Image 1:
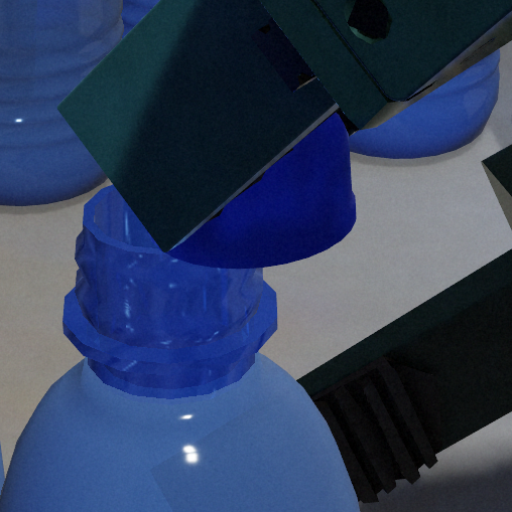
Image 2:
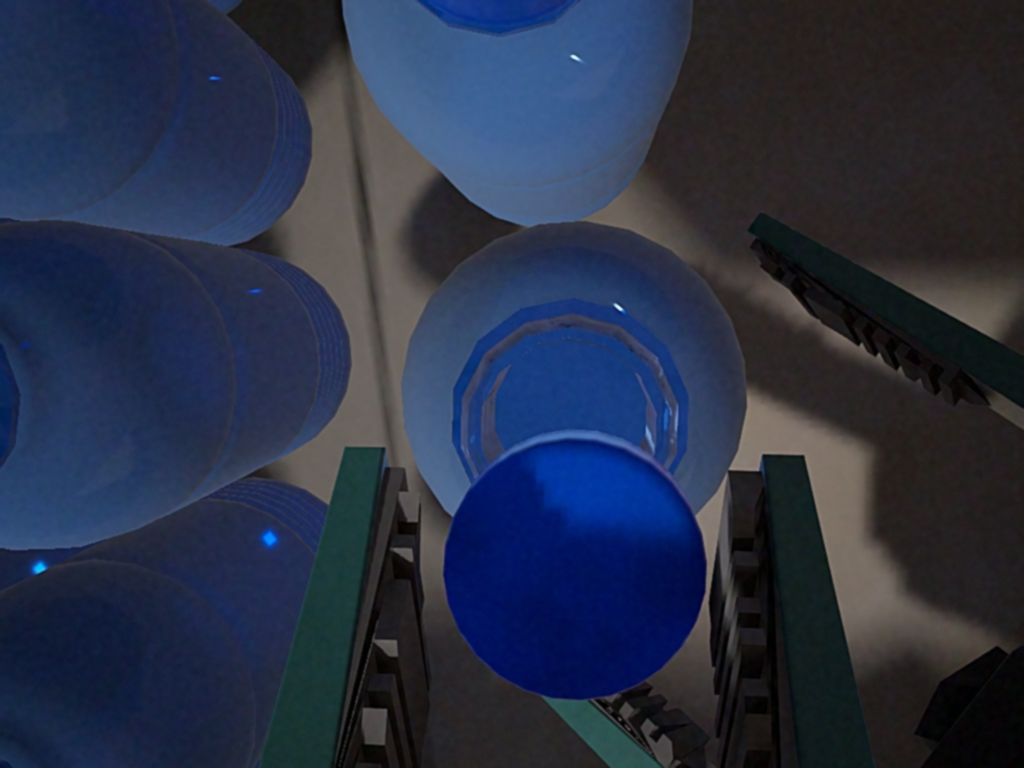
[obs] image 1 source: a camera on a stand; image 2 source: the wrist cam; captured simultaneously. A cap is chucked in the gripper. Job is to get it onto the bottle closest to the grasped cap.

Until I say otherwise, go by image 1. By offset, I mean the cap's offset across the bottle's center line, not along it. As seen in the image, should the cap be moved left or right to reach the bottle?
Left

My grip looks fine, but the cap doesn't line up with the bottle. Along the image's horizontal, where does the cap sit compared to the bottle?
To the right of it.

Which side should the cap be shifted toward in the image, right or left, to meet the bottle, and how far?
Left, 11.9 mm

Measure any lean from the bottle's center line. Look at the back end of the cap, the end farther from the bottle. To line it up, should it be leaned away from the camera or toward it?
Toward it

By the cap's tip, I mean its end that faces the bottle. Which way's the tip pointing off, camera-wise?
Toward the camera.

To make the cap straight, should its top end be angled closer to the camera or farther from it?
It should be angled closer to the camera.

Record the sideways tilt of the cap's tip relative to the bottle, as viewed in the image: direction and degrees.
Right, 3°

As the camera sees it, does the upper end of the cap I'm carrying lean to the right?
No

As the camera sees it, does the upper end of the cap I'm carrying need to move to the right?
Yes

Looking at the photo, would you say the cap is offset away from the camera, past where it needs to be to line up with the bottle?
No
